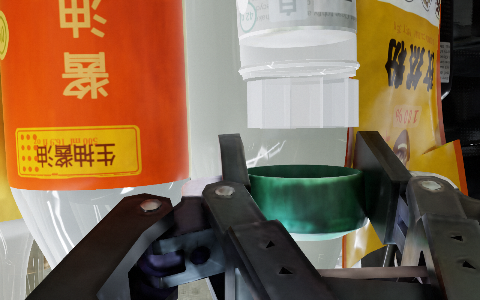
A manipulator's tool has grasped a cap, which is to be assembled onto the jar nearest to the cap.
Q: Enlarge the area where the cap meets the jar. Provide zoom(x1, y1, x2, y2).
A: zoom(170, 100, 370, 300)
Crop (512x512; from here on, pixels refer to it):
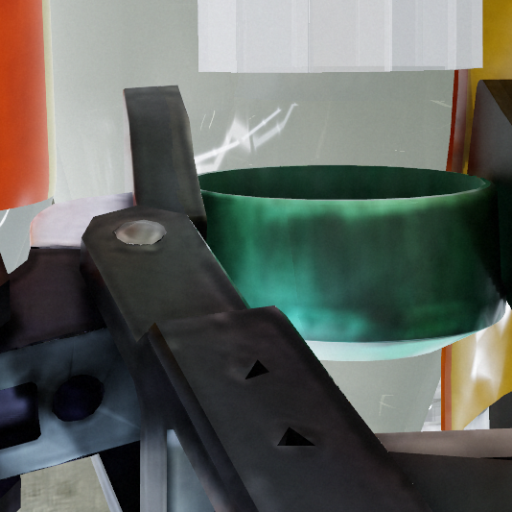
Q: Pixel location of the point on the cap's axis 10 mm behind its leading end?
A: (334, 258)
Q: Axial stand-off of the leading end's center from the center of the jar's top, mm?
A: 13.9 mm
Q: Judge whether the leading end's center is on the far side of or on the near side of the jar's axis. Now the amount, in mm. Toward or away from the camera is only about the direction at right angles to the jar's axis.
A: Hard to tell from this view: probably between 11.0 mm to the near side and 12.0 mm to the far side. A closer look or another angle would help.
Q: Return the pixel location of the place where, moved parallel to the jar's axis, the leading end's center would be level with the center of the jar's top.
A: (332, 70)
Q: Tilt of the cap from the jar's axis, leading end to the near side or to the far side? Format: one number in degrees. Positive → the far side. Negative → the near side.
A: 0
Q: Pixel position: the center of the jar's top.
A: (335, 70)
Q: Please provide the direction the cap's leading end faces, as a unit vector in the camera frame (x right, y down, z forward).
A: [-0.01, -1.00, -0.07]
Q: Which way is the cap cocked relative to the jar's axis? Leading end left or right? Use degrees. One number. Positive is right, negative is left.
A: 1
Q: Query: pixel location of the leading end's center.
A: (333, 180)
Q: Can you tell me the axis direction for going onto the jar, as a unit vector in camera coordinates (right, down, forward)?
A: [-0.02, -1.00, -0.06]
